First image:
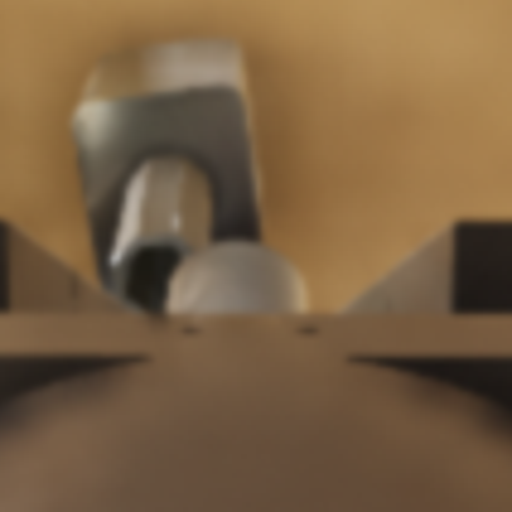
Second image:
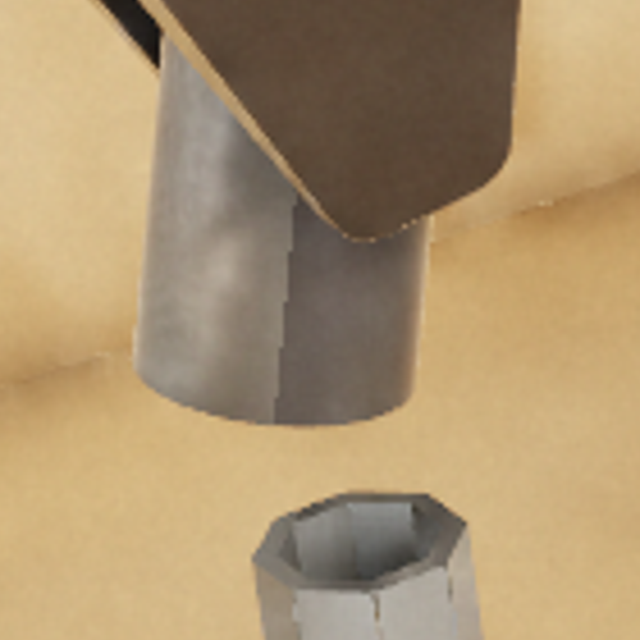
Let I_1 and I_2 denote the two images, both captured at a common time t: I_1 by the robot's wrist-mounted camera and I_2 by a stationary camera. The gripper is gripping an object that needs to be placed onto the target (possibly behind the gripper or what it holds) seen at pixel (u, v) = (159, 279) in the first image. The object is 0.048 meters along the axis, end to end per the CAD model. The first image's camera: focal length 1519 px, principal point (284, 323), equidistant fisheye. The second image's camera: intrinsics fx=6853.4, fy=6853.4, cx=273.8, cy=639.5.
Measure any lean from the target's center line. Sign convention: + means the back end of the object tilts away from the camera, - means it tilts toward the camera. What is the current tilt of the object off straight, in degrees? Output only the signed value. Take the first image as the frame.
+13

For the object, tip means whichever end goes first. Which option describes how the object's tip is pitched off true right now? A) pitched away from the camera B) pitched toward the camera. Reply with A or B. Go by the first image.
B

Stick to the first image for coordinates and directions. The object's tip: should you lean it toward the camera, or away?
away

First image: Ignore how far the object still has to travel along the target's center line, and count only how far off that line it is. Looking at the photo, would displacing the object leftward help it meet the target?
Yes

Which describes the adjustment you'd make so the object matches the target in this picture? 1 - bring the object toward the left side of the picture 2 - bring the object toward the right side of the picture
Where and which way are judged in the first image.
1
